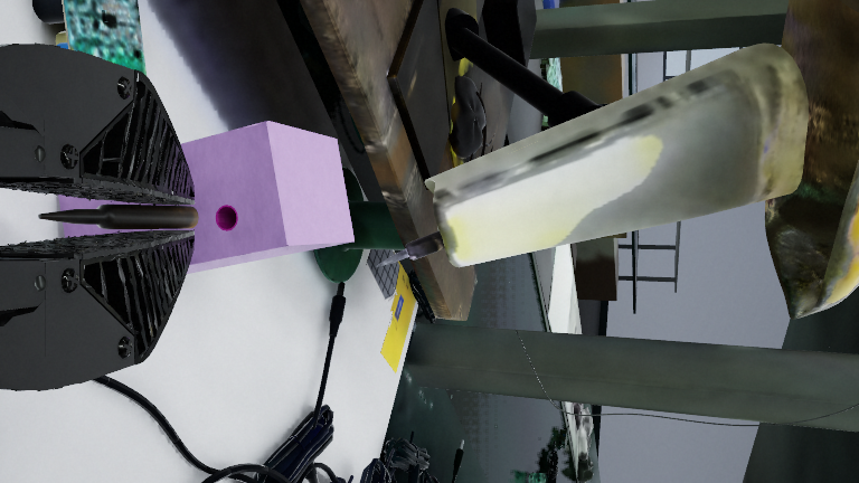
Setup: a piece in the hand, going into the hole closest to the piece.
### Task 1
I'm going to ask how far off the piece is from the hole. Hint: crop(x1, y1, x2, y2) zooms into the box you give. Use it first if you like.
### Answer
crop(60, 70, 300, 310)
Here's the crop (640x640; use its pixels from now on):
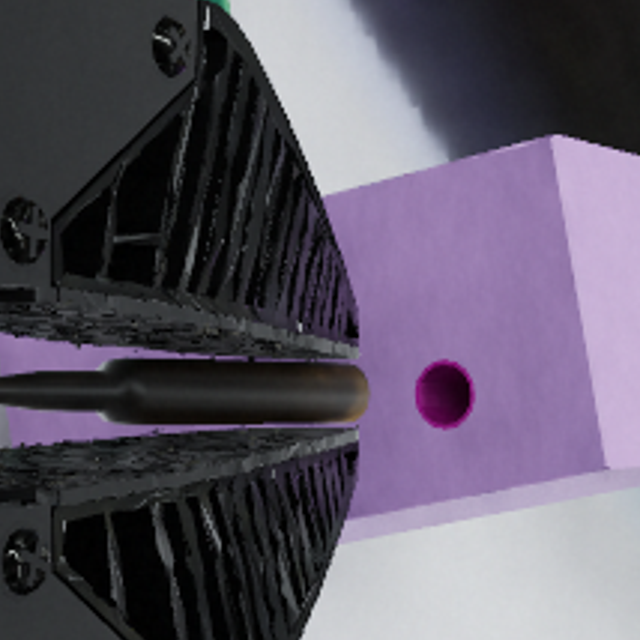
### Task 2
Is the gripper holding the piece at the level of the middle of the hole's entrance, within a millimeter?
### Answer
No
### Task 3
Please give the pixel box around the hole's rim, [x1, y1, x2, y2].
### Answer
[418, 364, 471, 425]
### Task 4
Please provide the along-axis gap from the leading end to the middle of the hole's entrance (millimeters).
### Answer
20.6 mm
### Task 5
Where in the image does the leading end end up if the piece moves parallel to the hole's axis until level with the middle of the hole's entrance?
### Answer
(458, 394)
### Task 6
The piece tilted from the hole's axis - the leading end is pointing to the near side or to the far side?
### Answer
Near side
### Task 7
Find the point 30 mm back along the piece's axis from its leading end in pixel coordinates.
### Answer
(97, 391)
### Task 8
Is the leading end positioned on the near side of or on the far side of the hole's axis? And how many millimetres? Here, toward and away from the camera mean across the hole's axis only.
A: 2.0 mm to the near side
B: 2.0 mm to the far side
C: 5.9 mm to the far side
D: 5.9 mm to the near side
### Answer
A
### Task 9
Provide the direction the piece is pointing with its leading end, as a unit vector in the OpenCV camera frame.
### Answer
[0.52, -0.02, 0.85]
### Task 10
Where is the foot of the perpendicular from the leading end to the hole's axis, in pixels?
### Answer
(335, 393)
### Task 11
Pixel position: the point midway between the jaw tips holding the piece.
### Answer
(317, 393)
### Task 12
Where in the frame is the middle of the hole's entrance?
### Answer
(444, 394)
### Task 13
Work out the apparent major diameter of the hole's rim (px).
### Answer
61 px
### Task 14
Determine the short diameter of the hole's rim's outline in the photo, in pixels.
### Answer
52 px
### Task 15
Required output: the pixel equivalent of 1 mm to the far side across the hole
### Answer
7.1
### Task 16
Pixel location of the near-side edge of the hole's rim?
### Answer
(471, 395)
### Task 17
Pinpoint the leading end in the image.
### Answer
(350, 392)
